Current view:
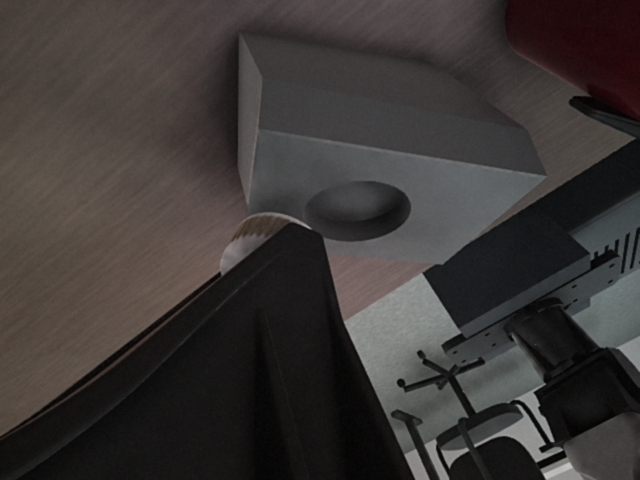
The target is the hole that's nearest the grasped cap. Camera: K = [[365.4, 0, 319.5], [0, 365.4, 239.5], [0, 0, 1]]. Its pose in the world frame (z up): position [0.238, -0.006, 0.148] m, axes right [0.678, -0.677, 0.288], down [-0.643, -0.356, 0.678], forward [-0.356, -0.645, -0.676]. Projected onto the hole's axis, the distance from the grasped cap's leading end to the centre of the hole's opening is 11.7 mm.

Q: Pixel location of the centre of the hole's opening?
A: (356, 215)
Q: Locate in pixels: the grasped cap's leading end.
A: (281, 248)
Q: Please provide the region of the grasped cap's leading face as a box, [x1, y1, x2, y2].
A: [236, 211, 326, 280]
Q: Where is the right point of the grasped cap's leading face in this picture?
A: (326, 256)
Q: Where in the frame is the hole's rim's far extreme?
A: (353, 241)
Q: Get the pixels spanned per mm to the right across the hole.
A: 3.0
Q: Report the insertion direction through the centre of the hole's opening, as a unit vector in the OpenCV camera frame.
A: [-0.02, -0.87, 0.50]
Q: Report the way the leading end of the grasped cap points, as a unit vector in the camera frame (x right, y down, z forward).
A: [0.23, -0.67, 0.71]
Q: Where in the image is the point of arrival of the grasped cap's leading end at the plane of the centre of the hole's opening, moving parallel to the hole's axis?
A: (282, 218)
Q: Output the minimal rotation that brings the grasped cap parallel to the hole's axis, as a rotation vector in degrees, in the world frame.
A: [21, 0, 8]
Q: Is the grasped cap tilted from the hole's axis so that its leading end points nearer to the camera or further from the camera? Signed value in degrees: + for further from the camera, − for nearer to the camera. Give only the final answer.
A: +17
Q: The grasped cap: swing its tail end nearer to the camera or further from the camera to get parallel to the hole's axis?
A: Further
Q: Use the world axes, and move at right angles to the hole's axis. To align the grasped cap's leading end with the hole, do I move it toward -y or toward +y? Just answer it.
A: -y
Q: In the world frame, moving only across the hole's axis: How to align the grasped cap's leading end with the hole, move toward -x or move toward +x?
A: +x
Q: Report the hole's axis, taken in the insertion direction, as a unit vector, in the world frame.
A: [0.36, 0.00, -0.93]
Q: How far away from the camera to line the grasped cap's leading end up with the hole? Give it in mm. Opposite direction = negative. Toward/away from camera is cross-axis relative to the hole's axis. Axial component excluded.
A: -1.0
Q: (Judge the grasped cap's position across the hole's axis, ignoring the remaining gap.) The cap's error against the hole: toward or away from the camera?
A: Away
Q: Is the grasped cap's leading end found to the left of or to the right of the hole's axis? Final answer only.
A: Left
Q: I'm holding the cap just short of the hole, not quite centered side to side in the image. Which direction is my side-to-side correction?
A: Rightward.
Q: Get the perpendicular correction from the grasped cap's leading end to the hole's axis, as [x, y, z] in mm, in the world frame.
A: [18.0, -16.0, 7.0]
